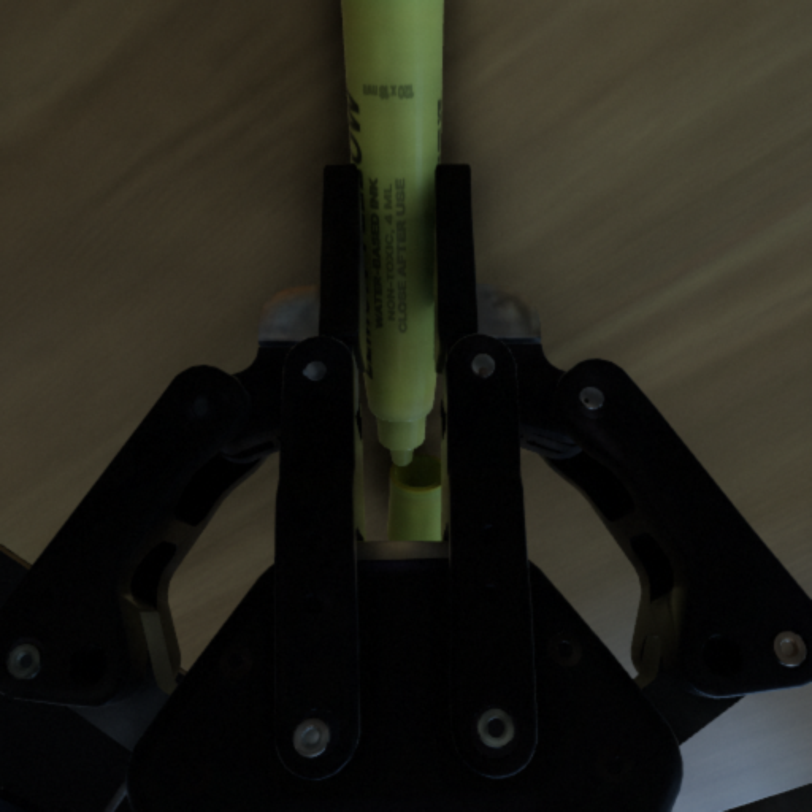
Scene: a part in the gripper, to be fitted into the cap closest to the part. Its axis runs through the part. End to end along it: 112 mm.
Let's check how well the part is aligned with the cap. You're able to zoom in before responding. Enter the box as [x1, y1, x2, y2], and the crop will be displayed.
[320, 340, 480, 500]
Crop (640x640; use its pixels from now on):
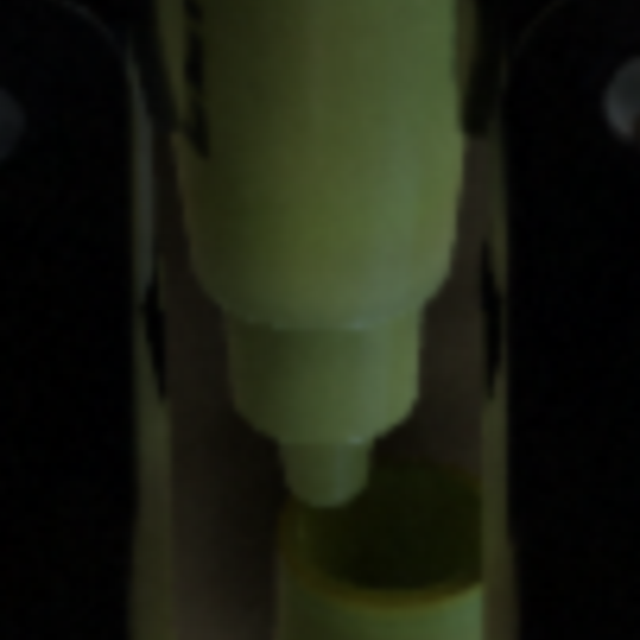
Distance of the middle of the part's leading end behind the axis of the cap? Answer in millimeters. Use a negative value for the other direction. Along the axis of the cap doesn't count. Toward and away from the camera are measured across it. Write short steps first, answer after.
Leading end at (327, 505), cap at (395, 527)
Gap along the axis ≈ 2.1 mm
Pushed straight in, it lands at (327, 530)
Its miss has a component of 1.5 px toward the viewer
Scale that way ≈ 9.62 px/mm
Offset = 1.5 / 9.62 = 0.2 mm
So: -0.2
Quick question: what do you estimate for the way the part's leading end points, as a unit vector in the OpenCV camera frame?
[0.01, 0.84, 0.55]
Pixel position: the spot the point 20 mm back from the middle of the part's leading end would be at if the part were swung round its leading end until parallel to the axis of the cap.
(318, 250)
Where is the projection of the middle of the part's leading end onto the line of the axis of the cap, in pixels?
(395, 502)
